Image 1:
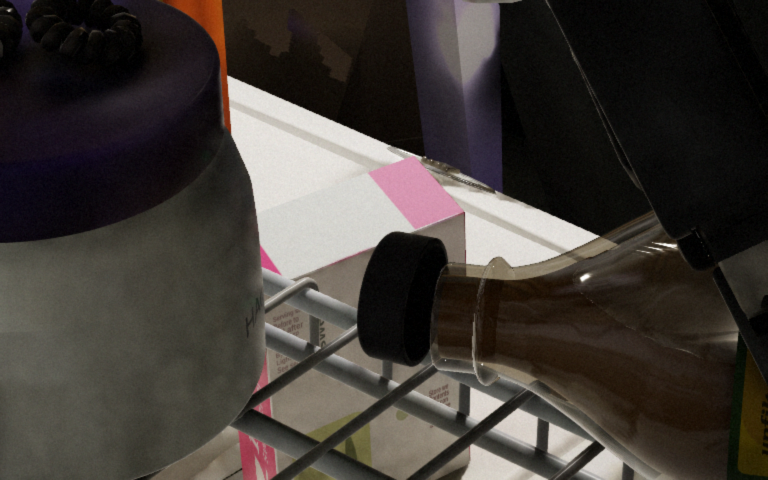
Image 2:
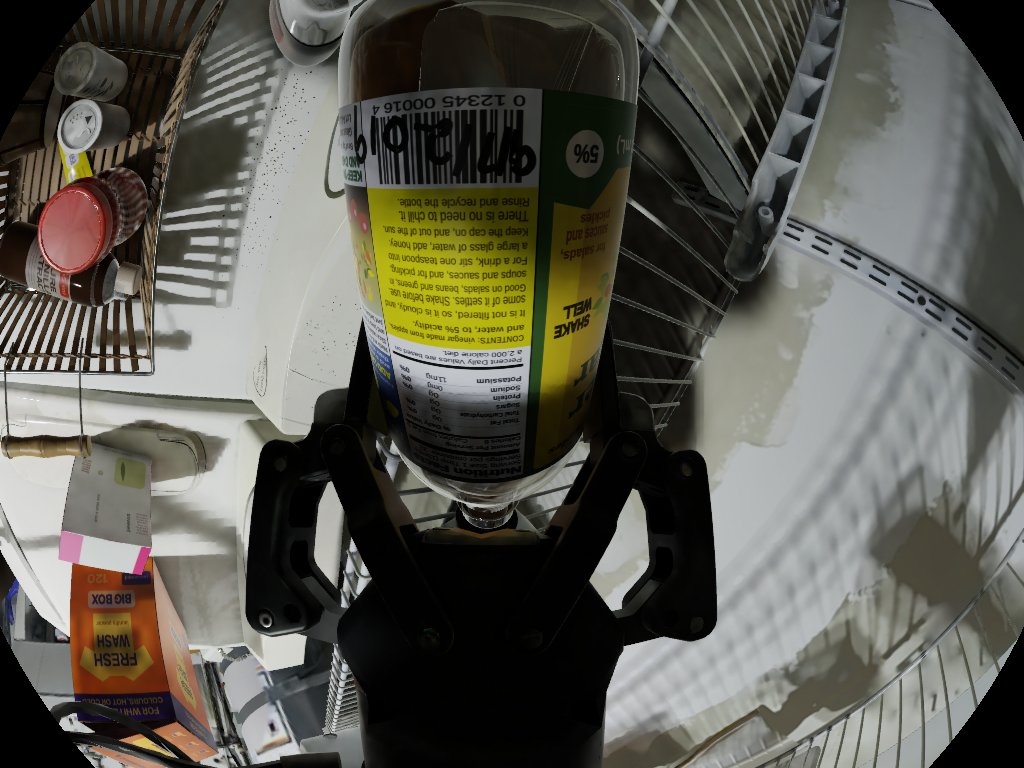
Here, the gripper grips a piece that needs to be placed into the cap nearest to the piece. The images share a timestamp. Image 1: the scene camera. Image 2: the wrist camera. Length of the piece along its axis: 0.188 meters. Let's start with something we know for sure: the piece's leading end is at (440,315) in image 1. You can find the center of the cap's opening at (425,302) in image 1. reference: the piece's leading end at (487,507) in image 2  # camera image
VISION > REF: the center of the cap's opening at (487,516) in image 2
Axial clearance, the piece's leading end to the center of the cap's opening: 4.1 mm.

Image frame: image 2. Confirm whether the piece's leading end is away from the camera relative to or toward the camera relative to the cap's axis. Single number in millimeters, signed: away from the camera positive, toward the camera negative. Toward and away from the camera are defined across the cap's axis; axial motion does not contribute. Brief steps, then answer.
Image 2: leading end at (487,507), cap at (487,516)
Image 1: leading end at (440,315), cap at (425,302)
Let g be the gap along the axis, d the offset away from image 2's camera, and s the offset to the right in image 2
s ≈ -0.4 mm
In image 2 it looks 4.1 mm out along the axis: 0.6 g + 0.8 d = 4.1
In image 1 it looks 3.9 mm out along the axis: 0.95 g - 0.04 d - 0.31 s = 3.9
Solving: g = 4.1 mm, d = 2.1 mm
So: 2.1

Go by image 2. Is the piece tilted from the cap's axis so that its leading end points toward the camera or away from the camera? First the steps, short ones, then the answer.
If it were straight, the piece would be seen about 38° from end-on
It's seen about 32° from end-on
Its rear end leans 38 - 32 = 6° toward the camera, so its leading end points away from the camera
So: Away

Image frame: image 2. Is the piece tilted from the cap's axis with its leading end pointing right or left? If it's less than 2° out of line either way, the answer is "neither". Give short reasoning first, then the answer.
Leading end at (487,507)
50 mm back along its center line: (487,436)
If it were straight, that would be at (502,428)
The difference has a component of 13.4 px left
At about 2.6 px/mm, that's 13.4 / 2.6 = 5.2 mm
Its rear end leans asin(5.2 / 50) = 6° that way, so its leading end points right
So: Right
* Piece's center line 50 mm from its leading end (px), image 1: (660,337)
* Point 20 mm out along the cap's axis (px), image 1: (508,319)
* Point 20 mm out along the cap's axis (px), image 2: (491,489)
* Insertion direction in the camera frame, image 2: [-0.15, 0.82, 0.55]
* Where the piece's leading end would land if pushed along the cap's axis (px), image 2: (486,512)
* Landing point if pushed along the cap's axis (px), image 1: (423,312)
